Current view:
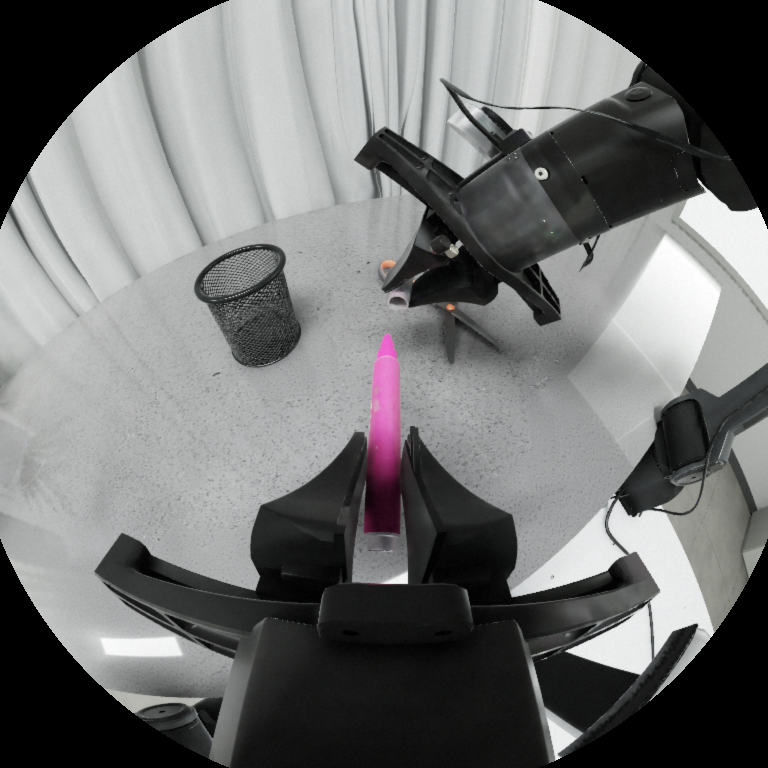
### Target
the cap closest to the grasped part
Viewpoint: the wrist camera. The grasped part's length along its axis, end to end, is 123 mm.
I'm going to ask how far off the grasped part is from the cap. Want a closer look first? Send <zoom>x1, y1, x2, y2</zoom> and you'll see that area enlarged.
<zoom>340, 260, 460, 380</zoom>
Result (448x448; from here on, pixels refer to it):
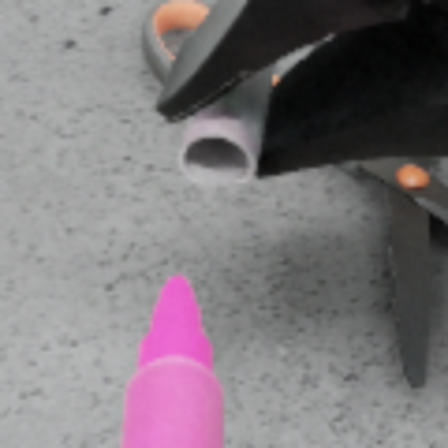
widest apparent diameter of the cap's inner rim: 66 px
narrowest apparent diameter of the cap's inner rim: 47 px
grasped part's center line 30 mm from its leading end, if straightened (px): x=143, y=426
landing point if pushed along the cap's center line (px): x=208, y=144
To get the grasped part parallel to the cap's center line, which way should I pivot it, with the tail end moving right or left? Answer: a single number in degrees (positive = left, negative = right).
8
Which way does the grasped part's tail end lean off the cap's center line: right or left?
right
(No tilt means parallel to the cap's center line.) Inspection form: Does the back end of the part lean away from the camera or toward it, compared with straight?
The back end leans 8° toward the camera.
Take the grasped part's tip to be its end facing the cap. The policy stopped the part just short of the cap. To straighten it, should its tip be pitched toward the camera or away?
Its tip should be pitched toward the camera.
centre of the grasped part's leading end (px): x=177, y=277
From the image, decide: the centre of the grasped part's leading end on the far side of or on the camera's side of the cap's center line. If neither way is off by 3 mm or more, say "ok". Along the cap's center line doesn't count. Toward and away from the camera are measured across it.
camera's side
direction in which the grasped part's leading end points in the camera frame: [0.03, -0.80, 0.61]
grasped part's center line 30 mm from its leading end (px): x=173, y=415
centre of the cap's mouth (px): x=216, y=161
